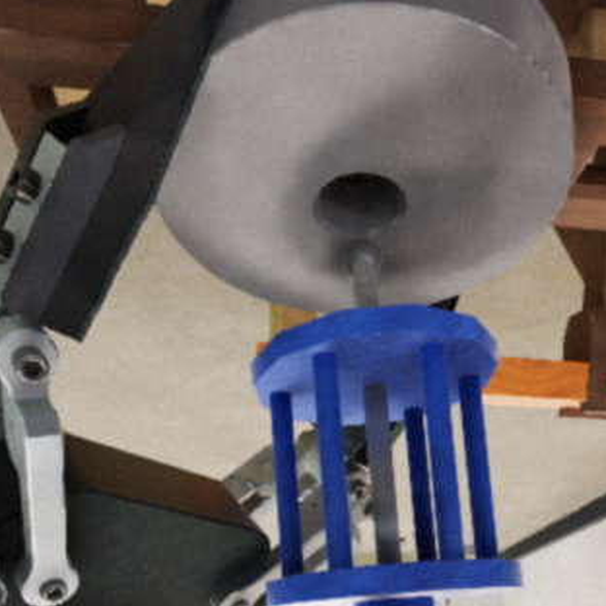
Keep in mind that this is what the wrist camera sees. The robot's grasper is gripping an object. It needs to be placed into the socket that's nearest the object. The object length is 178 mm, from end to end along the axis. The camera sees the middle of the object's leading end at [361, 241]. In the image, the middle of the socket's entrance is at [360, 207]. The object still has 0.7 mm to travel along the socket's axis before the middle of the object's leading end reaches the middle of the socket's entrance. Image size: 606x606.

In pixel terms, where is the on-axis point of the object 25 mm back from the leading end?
[371, 354]

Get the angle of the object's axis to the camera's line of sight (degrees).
58

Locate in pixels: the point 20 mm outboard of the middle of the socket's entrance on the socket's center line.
[360, 301]

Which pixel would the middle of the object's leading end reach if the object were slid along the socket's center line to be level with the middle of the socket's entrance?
[361, 238]

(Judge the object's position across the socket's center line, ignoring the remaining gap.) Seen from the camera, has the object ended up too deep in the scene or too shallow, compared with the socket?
Too deep

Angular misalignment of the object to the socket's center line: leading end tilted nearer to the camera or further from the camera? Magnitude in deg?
4° nearer

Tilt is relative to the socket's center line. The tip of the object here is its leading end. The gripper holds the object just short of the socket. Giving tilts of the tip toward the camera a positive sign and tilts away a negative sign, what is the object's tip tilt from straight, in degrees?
+4°
